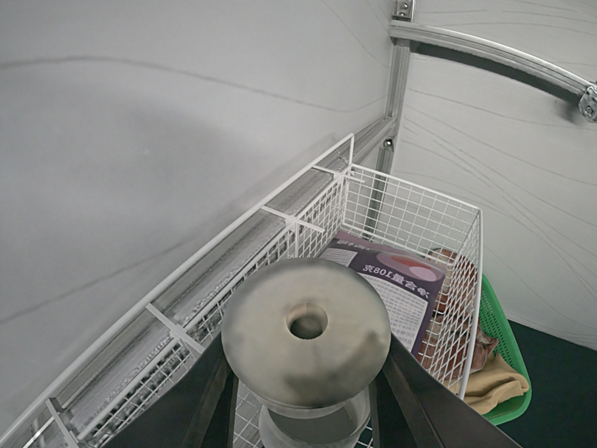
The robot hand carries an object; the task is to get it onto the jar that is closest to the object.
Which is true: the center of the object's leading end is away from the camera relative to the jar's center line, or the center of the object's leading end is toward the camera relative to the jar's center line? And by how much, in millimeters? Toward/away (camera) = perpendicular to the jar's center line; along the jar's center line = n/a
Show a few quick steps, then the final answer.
Bottom at [304, 358], jar at [320, 394]
Gap along the axis ≈ 12.7 mm
Pushed straight on, it lands at [303, 369]
Its miss has a component of 21.9 px away from the camera
Scale that way ≈ 2.12 px/mm
Offset = 21.9 / 2.12 = 10.3 mm
Final answer: Away, 10.3 mm

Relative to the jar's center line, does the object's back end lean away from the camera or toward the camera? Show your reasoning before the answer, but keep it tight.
Bottom at [304, 358]
30 mm back along its center line: [306, 328]
If it were straight, that would be at [307, 319]
The difference has a component of 8.9 px toward the camera
At about 2.74 px/mm, that's 8.9 / 2.74 = 3.2 mm
Its back end leans asin(3.2 / 30) = 6° that way, so its bottom points away from the camera
Final answer: Toward

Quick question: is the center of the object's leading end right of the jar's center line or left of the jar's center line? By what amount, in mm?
Left, 9.2 mm
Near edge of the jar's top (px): [311, 446]
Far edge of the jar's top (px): [328, 347]
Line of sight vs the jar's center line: 17°
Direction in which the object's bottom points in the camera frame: [0.00, 0.71, 0.70]
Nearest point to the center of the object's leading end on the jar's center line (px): [323, 385]
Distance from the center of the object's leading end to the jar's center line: 13.9 mm
